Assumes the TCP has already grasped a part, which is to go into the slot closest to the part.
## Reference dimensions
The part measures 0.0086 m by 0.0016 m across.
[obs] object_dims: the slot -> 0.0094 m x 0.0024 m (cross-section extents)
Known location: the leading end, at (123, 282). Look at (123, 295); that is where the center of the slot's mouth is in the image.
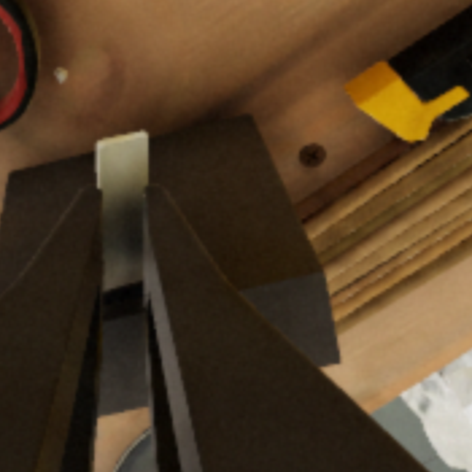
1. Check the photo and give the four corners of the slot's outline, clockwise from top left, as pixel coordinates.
(96, 295), (148, 283), (150, 294), (97, 307)
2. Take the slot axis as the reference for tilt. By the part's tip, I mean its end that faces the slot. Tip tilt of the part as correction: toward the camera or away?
As correction, the tip should be tilted 4° toward the camera.
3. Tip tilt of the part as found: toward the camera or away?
As found, the tip is tilted 4° away from the camera.
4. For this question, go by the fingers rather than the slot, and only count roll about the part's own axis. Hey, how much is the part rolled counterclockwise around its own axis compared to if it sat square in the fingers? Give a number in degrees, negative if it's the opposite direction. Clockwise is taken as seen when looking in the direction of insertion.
17
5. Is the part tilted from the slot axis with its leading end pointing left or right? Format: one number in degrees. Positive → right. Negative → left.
-13
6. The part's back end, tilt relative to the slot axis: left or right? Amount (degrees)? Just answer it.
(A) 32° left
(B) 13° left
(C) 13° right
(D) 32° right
C
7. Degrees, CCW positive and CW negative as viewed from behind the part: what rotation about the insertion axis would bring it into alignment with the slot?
-13°
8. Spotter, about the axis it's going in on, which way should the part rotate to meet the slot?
Clockwise
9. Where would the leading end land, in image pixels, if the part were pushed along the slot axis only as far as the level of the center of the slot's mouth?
(127, 293)
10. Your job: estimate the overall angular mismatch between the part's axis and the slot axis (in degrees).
13°
